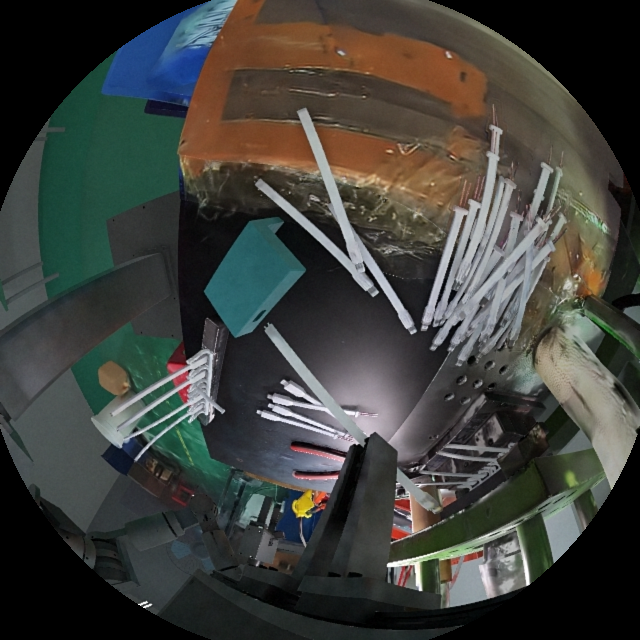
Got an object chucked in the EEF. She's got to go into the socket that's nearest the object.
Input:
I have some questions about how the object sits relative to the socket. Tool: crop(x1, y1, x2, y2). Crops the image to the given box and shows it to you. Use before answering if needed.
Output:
crop(220, 280, 320, 380)
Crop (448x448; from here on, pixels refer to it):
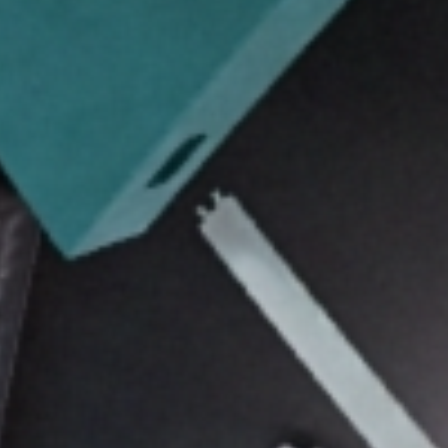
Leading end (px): (206, 200)
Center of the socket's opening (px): (176, 161)
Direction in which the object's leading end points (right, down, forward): [-0.66, -0.73, 0.20]
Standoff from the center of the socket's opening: 6 mm
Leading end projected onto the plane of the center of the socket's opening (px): (179, 164)
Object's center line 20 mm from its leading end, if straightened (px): (301, 321)
